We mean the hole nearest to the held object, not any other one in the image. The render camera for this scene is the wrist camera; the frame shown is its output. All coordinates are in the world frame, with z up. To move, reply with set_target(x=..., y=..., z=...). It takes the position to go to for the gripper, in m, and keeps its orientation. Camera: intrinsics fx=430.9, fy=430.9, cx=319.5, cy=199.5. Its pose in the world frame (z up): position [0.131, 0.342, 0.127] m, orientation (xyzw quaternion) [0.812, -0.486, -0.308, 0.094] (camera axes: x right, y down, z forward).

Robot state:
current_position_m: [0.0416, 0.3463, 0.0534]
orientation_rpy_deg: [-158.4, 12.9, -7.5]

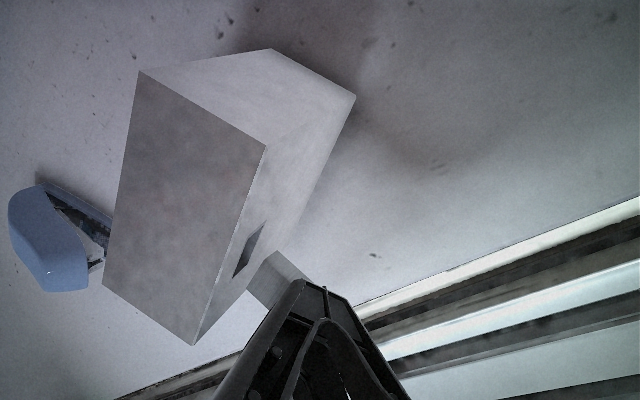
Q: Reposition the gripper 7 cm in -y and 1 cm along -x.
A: set_target(x=0.0316, y=0.2763, z=0.0534)
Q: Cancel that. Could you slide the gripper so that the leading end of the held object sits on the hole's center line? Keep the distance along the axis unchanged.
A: set_target(x=0.0428, y=0.3463, z=0.0518)
